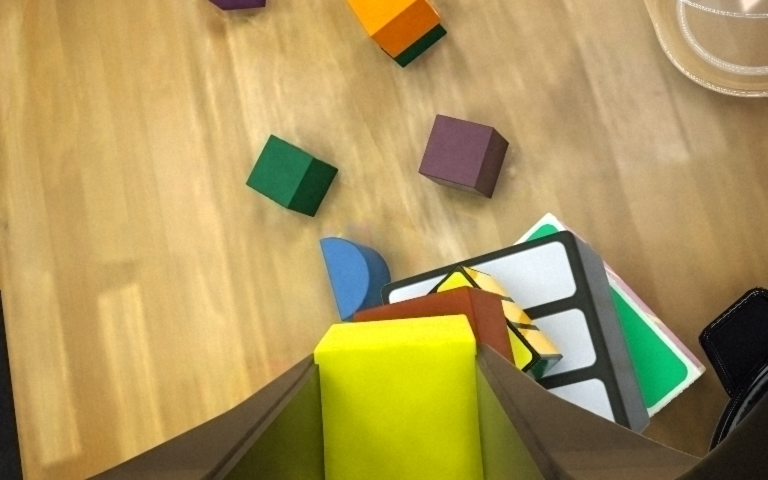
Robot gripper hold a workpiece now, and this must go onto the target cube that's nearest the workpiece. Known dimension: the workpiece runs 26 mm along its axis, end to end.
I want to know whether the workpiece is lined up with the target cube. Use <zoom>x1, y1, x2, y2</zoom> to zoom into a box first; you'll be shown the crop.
<zoom>260, 170, 570, 480</zoom>
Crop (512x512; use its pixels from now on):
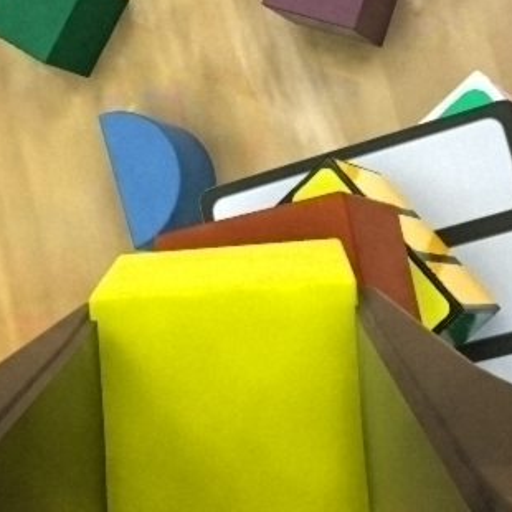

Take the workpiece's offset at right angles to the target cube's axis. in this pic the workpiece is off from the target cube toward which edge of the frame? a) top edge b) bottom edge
b

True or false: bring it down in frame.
False

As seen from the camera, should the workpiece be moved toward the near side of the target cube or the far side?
near

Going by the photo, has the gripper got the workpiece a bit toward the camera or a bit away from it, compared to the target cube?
A bit away from the camera, 0.9 mm.

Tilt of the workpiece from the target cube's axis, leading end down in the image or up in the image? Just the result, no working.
Up

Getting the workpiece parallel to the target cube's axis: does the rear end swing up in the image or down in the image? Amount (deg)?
12° up

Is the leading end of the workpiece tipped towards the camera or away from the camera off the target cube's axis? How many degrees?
19° away

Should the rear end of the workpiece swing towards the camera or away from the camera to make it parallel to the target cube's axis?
Away

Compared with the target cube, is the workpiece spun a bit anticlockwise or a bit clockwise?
clockwise

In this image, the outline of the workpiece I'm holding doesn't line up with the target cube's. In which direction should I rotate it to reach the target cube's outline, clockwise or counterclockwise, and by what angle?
Counterclockwise, 9°.

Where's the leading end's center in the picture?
(237, 356)

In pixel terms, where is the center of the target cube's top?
(264, 317)

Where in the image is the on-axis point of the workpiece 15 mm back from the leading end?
(234, 390)

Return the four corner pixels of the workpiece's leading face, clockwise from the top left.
(117, 254), (340, 237), (358, 458), (136, 473)

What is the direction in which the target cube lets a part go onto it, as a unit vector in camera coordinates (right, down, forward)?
[0.39, 0.13, 0.91]

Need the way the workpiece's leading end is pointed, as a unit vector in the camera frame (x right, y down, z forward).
[0.05, -0.05, 1.00]

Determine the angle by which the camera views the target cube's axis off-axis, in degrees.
20

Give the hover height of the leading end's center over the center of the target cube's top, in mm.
7.2

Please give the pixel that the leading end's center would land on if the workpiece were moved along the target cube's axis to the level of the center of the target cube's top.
(259, 354)

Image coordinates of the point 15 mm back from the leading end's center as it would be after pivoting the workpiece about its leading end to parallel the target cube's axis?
(185, 362)

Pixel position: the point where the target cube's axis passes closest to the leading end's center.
(242, 317)

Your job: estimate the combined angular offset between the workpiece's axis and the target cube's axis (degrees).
23
